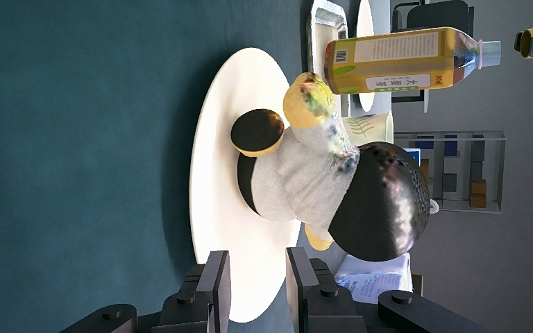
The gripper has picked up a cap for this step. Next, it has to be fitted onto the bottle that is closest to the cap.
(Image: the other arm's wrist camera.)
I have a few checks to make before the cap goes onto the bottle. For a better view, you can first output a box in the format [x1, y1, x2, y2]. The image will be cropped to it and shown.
[433, 0, 533, 100]
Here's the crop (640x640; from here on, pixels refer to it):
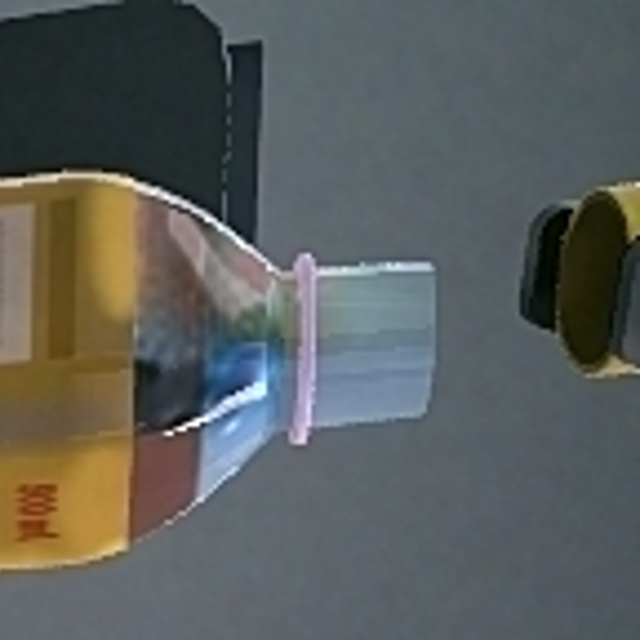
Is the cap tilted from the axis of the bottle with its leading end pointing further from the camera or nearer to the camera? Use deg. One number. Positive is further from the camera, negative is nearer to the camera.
-12.6
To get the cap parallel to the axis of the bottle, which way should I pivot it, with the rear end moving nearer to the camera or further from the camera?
Nearer
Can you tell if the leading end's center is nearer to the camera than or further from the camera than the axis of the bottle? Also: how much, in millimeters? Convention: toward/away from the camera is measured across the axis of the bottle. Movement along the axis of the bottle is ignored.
Can't tell exactly from this view: probably between 7.0 mm nearer and 20.0 mm further. I'd look again from closer, or from another side.
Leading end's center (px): [592, 283]
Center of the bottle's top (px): [426, 338]
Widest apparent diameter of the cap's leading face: 188 px
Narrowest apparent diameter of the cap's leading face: 78 px
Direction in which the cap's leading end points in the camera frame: [-0.98, 0.05, 0.19]
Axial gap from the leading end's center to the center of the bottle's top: 25.1 mm
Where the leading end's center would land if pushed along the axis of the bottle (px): [430, 297]
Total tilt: 12.6°
